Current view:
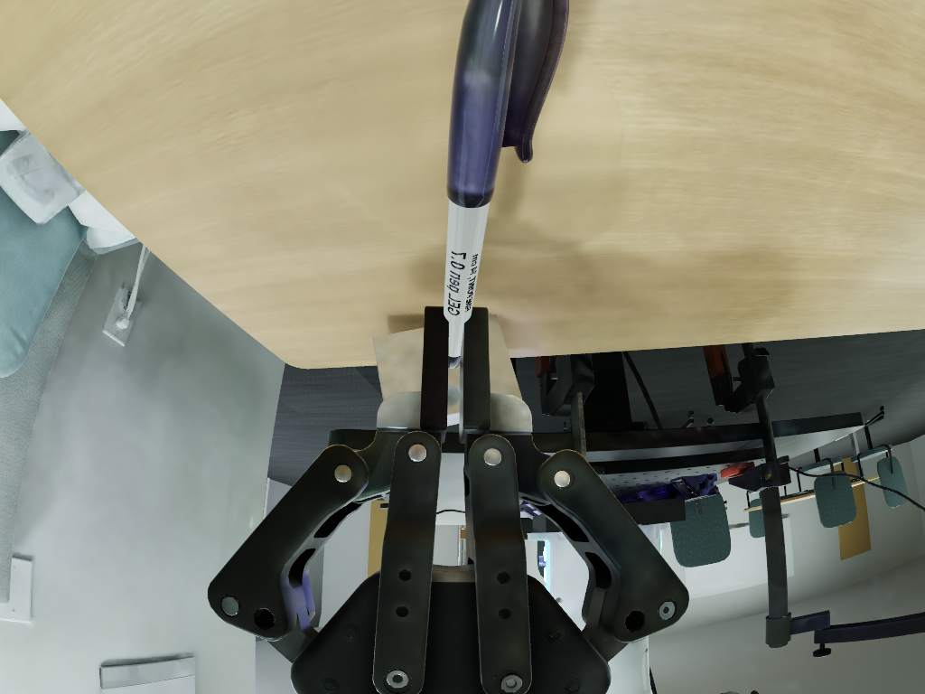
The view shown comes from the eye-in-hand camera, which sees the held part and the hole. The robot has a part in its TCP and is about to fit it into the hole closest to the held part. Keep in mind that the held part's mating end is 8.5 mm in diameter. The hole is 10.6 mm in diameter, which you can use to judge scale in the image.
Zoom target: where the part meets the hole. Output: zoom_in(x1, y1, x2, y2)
zoom_in(370, 280, 530, 440)
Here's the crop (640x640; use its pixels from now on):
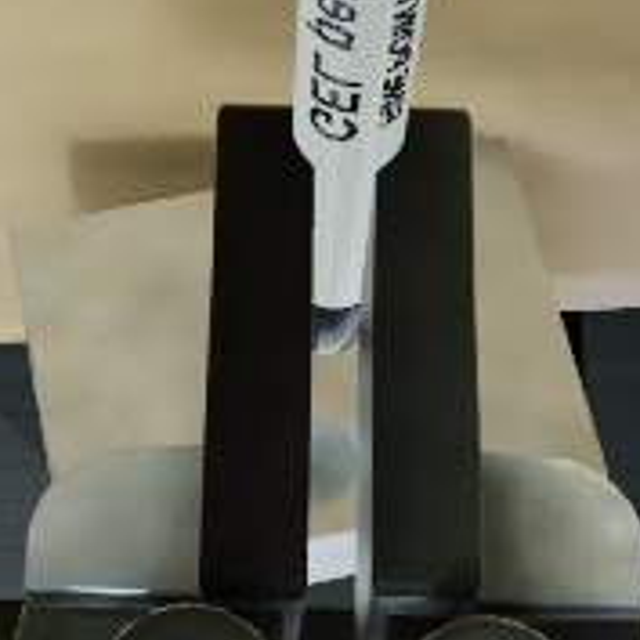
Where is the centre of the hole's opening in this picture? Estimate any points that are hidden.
[314, 460]
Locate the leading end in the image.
[326, 331]
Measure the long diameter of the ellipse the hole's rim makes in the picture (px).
87 px
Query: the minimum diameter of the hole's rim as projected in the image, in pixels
81 px
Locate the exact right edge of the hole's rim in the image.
[358, 464]
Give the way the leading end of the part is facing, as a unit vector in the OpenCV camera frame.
[-0.07, 0.42, 0.91]
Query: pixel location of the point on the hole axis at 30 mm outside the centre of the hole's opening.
[322, 373]
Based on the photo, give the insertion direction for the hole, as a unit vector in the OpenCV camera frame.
[-0.06, 0.42, 0.91]
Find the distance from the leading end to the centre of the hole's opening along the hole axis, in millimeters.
53.5 mm
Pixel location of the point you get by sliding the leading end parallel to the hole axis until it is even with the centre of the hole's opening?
[312, 498]
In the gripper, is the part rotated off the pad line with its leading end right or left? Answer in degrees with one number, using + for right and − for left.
0
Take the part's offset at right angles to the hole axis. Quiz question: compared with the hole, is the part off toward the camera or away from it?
Toward it
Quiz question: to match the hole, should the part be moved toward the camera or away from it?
Away from it
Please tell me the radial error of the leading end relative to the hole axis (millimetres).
4.9 mm
